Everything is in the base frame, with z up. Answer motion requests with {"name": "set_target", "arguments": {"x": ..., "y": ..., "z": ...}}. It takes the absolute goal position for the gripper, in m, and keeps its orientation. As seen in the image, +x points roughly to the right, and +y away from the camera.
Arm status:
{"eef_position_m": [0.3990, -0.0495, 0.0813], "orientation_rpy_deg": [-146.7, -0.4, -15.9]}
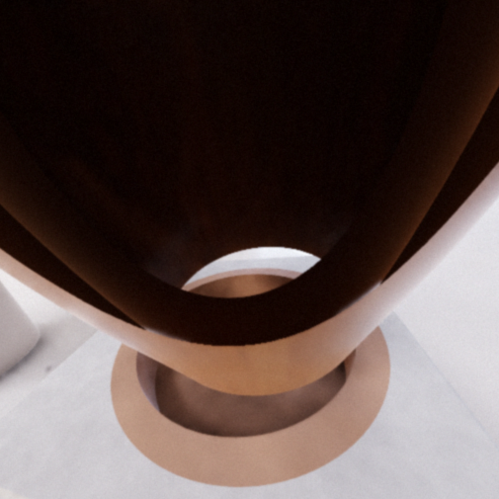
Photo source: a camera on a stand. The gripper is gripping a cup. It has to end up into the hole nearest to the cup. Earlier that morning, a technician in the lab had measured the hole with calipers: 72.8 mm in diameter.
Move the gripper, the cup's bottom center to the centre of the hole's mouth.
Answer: {"name": "set_target", "arguments": {"x": 0.3930, "y": -0.0516, "z": 0.0727}}
